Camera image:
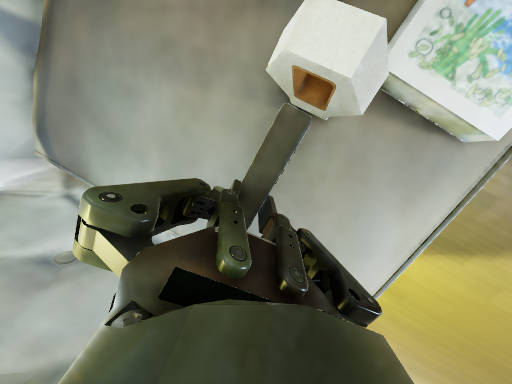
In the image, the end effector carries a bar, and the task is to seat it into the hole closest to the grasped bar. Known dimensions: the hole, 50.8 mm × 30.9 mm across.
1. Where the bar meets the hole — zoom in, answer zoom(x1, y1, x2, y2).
zoom(160, 40, 380, 260)
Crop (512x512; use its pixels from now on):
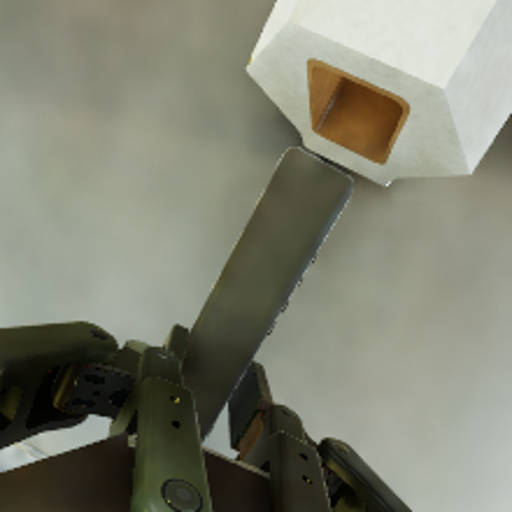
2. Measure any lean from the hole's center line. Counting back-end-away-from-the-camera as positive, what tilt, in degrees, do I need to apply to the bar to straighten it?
-2 degrees
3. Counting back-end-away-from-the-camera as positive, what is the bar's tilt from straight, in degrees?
2 degrees
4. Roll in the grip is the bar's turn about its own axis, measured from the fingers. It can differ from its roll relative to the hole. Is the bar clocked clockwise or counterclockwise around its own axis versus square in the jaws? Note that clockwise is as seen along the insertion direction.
counterclockwise
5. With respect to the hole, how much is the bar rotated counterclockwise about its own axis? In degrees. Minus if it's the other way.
-8
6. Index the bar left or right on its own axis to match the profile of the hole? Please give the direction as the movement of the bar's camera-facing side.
left
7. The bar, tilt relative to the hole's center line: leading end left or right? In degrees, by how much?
1° right
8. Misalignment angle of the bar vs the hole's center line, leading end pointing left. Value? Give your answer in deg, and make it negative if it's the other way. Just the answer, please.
-1
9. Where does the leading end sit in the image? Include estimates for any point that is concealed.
(319, 174)
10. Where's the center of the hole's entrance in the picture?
(351, 120)
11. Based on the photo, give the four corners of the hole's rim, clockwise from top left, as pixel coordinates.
(311, 61), (406, 105), (381, 163), (315, 131)
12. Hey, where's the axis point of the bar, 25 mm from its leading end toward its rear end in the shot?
(284, 236)
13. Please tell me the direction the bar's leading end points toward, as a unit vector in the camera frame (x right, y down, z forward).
[0.47, -0.83, -0.29]
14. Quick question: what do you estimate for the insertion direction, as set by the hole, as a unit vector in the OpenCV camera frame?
[0.47, -0.85, -0.26]
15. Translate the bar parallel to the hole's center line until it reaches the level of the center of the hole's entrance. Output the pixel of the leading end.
(348, 119)
